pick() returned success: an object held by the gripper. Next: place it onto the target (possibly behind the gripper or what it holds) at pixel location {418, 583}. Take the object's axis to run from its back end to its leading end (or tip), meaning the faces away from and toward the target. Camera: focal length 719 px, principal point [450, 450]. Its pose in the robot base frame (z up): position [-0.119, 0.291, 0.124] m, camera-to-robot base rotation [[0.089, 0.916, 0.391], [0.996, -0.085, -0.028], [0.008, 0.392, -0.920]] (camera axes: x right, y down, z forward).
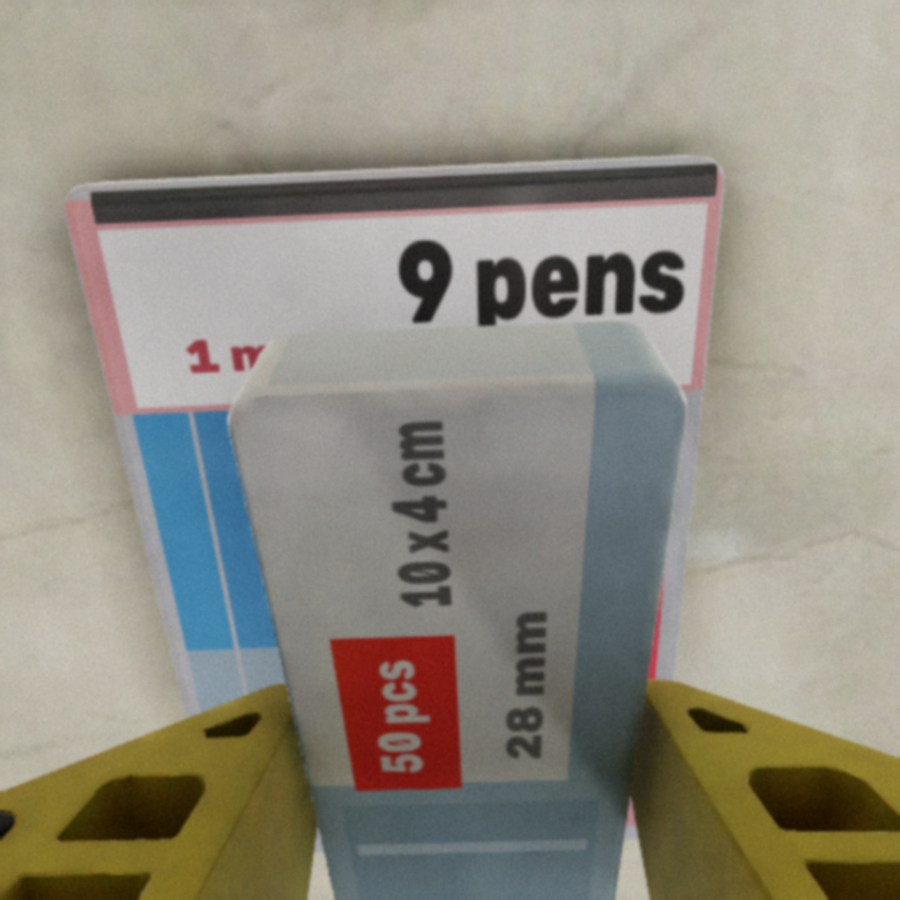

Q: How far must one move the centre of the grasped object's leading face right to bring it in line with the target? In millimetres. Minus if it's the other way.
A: -7.5
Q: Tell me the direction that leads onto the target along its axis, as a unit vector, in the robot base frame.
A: [0.00, 0.00, -1.00]
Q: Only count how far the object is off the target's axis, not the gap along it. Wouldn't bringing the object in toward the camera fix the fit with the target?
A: No
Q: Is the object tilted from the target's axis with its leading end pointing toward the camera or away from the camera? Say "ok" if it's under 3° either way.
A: Toward
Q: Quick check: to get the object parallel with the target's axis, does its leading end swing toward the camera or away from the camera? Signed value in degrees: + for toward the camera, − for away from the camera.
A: -7.9
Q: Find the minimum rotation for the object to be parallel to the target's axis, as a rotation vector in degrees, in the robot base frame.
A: [-1, -8, 0]
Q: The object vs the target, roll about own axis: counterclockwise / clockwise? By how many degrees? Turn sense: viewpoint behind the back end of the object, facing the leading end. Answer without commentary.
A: Clockwise, 0.1°
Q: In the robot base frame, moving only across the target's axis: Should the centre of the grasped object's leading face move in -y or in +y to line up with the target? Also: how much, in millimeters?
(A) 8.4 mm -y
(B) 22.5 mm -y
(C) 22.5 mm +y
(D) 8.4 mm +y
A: A
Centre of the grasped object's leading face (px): [467, 684]
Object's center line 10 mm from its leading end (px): [469, 751]
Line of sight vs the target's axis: 33.7°
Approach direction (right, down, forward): [-0.01, -0.39, 0.92]
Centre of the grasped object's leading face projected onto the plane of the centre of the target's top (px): [461, 543]
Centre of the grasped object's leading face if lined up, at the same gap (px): [410, 734]
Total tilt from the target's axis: 7.9°
